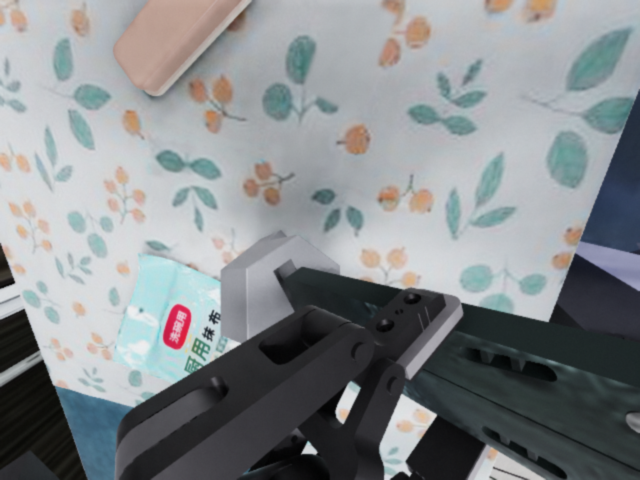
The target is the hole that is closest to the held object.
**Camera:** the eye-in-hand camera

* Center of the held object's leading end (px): (305, 304)
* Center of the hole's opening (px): (300, 300)
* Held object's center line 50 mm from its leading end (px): (348, 322)
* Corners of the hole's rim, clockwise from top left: (273, 271), (290, 258), (325, 325), (310, 341)
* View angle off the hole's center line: 36 degrees
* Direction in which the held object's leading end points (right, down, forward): [-0.59, -0.04, 0.81]
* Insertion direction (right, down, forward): [-0.64, 0.11, 0.76]
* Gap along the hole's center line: 4.4 mm
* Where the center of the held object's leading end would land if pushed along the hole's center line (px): (302, 303)
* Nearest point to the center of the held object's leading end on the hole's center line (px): (304, 300)
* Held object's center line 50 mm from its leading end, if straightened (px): (352, 309)

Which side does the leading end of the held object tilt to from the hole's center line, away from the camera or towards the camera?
Away

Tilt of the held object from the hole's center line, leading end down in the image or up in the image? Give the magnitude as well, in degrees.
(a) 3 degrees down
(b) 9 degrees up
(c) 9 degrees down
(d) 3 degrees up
b

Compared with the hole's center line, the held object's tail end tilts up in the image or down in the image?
Down

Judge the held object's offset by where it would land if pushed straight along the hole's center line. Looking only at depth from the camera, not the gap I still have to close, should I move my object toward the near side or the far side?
Toward the near side.

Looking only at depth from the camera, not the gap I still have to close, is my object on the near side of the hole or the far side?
It's on the far side.
